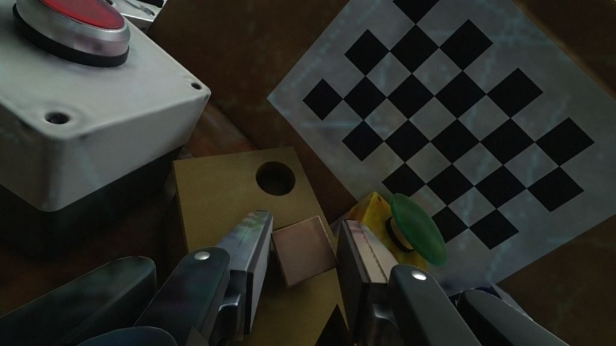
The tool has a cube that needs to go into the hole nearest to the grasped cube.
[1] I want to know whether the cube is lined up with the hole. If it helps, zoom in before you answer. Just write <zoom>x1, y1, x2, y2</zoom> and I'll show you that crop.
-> <zoom>190, 176, 360, 346</zoom>
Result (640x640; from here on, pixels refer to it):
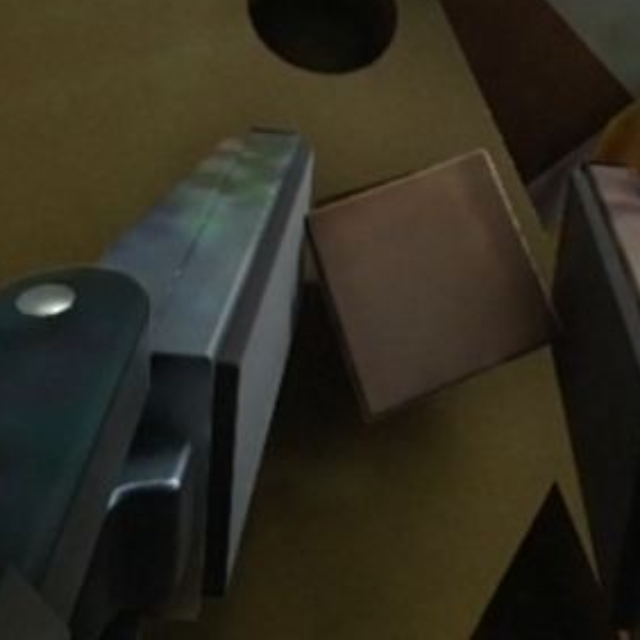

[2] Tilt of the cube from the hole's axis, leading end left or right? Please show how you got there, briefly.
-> Leading end at (418, 301)
10 mm back along its center line: (424, 288)
If it were straight, that would be at (445, 276)
The difference has a component of 20.6 px left
At about 9.1 px/mm, that's 20.6 / 9.1 = 2.3 mm
Its rear end leans asin(2.3 / 10) = 13° that way, so its leading end points right
Answer: right

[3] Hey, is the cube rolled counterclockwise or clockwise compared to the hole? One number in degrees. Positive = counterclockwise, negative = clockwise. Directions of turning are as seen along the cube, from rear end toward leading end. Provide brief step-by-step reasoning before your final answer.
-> Across its leading end, its midline runs from (389, 221) to (449, 388)
Matched to the hole, that would run from (388, 221) to (450, 387)
So it's rolled about 0°
Answer: 0

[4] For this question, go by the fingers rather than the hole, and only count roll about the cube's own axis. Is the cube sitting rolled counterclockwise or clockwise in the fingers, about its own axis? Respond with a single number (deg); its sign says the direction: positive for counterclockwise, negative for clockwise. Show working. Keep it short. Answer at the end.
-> Across its leading end, its midline runs from (389, 221) to (449, 388)
Square in the fingers, that would run from (425, 216) to (410, 394)
So it's rolled about 26° counterclockwise
Answer: +26

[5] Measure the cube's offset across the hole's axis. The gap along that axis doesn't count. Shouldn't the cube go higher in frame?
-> Yes

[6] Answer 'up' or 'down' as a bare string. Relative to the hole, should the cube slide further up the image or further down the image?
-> up

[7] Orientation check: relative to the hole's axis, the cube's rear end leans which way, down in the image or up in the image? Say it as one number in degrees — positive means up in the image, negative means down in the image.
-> -8

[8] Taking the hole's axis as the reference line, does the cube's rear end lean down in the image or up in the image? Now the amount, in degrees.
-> 8 degrees down
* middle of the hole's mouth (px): (421, 257)
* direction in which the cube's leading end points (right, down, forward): [-0.09, 0.45, 0.89]
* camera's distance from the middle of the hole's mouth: 11.2 cm
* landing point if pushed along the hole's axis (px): (408, 309)
